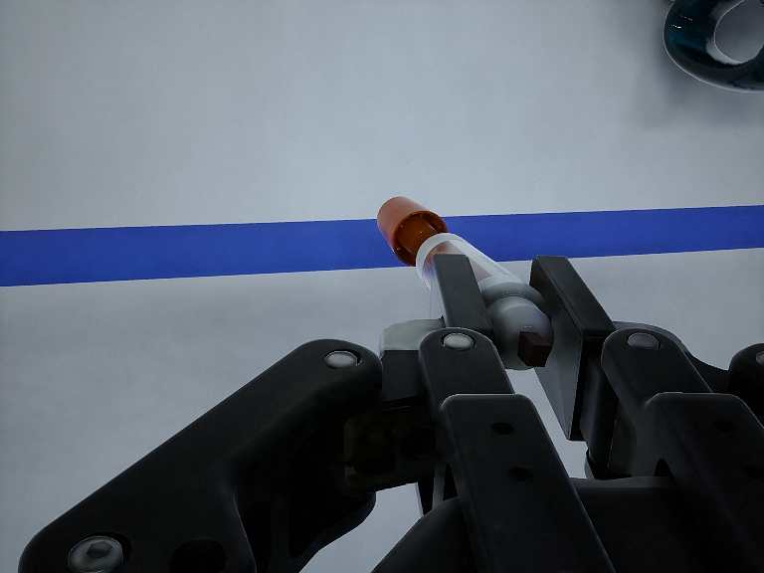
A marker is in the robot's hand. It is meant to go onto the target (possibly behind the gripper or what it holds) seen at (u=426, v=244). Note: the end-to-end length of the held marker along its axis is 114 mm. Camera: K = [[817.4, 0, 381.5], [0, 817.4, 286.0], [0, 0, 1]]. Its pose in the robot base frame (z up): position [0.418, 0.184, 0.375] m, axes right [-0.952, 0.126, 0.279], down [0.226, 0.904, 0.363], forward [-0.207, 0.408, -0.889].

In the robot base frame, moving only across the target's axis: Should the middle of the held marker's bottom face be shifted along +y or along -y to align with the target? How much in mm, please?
-y, 5 mm
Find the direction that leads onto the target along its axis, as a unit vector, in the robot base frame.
[0.00, 0.00, -1.00]
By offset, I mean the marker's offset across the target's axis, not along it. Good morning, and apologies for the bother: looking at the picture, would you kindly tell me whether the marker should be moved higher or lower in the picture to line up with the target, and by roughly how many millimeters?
Higher, by 4 mm
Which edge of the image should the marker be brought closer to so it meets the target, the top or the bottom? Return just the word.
top
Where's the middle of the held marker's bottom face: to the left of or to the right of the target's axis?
right
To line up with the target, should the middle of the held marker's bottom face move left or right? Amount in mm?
left, 4 mm
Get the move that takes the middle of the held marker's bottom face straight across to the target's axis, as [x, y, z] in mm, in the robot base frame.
[3.8, -5.0, 0.0]
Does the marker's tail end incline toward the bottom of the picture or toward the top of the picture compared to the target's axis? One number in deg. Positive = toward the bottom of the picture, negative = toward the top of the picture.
-12
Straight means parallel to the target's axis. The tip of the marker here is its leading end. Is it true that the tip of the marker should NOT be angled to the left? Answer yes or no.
no
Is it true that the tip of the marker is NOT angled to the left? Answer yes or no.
yes
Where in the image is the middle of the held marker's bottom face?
(444, 261)
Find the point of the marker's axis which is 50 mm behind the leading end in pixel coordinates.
(473, 290)
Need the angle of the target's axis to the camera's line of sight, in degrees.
27°
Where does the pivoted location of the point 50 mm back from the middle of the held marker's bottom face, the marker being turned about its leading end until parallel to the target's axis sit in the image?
(515, 330)
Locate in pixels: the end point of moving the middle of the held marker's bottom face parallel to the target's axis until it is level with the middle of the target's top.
(439, 257)
